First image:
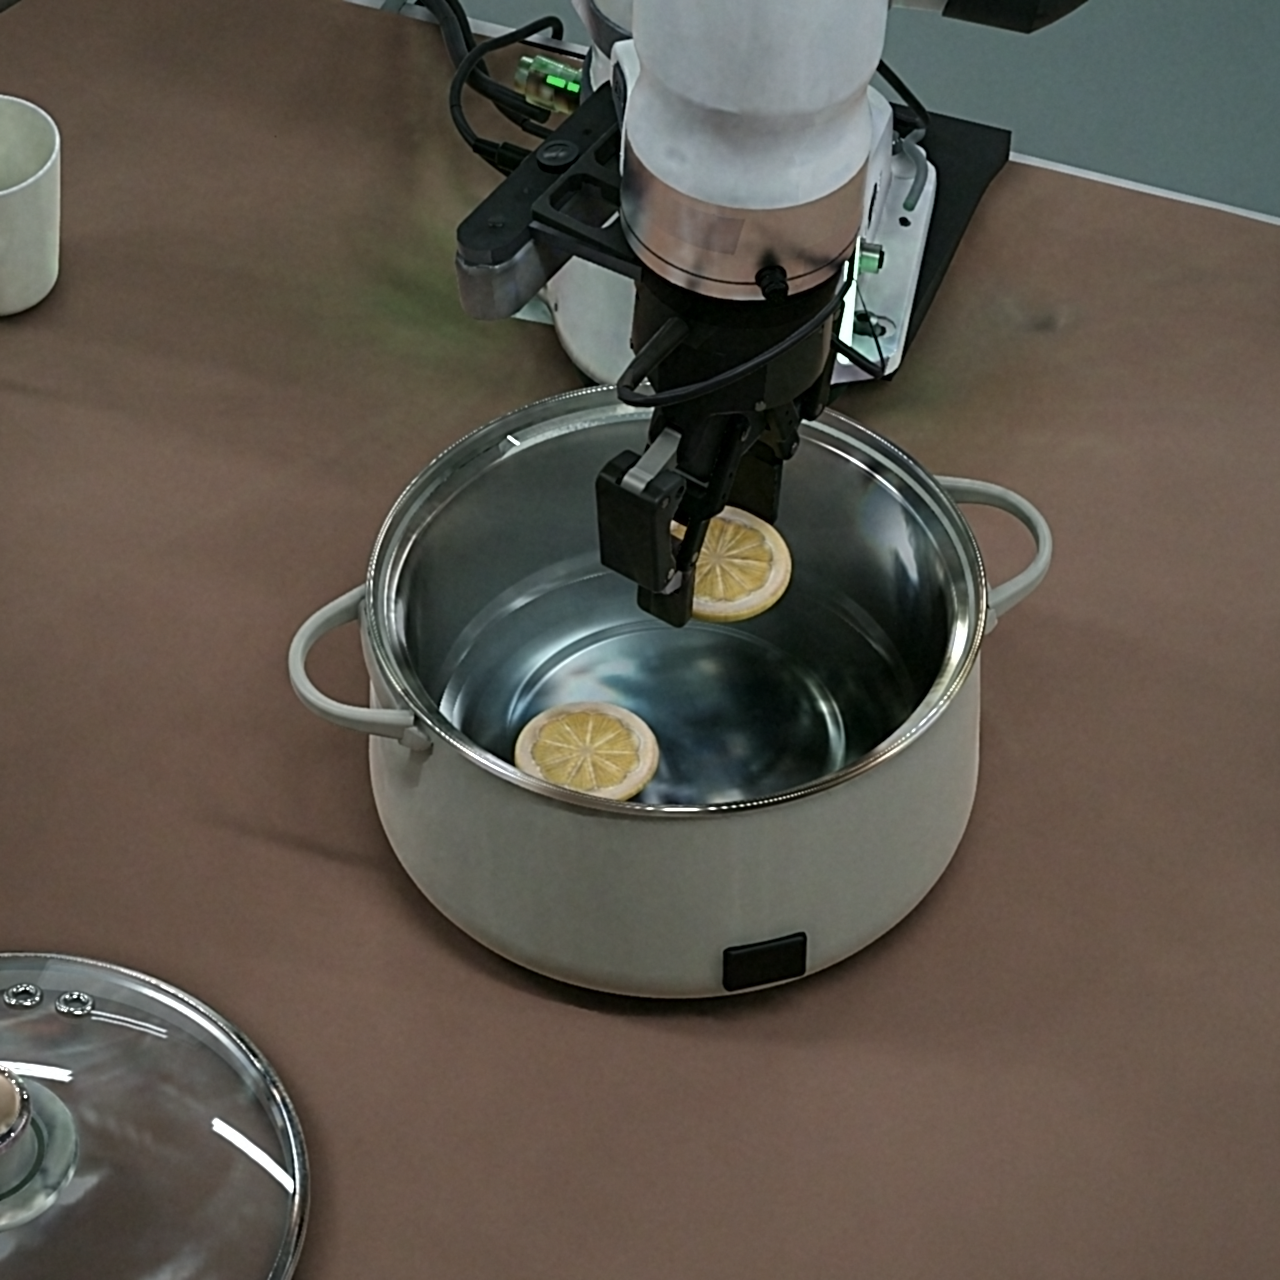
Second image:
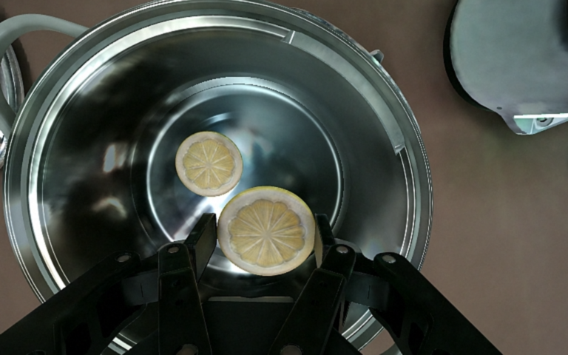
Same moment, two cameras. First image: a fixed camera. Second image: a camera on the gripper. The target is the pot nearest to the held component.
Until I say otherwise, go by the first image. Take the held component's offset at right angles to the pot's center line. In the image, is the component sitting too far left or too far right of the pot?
Right
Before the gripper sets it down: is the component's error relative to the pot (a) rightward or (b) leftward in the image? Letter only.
a
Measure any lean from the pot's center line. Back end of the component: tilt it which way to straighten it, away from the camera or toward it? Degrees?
Away from the camera, 4°
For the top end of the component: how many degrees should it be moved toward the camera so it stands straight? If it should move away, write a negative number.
-4°
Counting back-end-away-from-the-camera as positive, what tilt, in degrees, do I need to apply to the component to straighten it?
4 degrees
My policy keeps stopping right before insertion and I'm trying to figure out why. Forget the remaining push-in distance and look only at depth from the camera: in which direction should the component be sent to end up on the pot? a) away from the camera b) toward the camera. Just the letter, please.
b
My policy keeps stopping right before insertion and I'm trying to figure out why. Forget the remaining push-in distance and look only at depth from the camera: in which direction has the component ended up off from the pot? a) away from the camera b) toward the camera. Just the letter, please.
a
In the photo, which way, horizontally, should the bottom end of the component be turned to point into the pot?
Right
